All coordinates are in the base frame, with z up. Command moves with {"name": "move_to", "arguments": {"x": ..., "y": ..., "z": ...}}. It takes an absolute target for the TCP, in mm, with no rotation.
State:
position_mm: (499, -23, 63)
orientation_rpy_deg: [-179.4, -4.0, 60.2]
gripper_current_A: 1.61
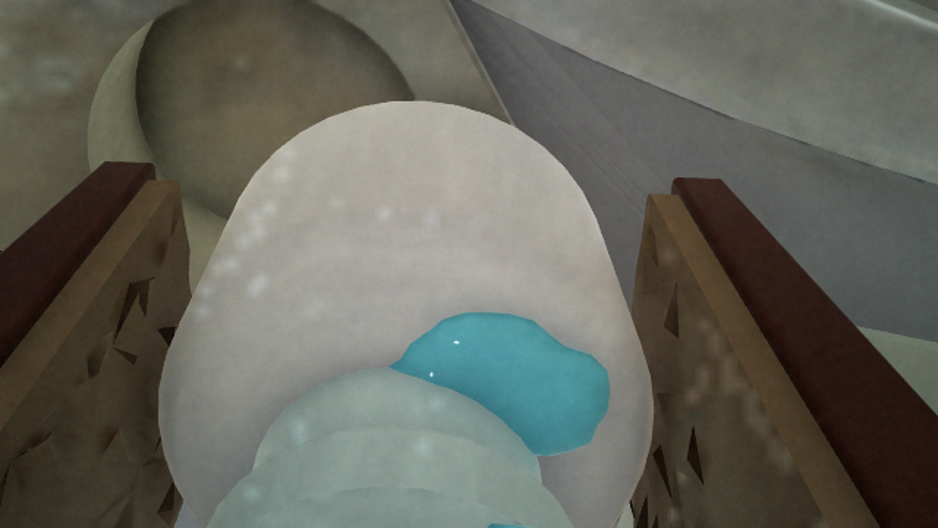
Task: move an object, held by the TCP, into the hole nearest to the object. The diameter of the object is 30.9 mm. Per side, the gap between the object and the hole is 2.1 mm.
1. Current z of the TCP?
63
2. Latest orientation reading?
[-179.4, -4.0, 60.2]
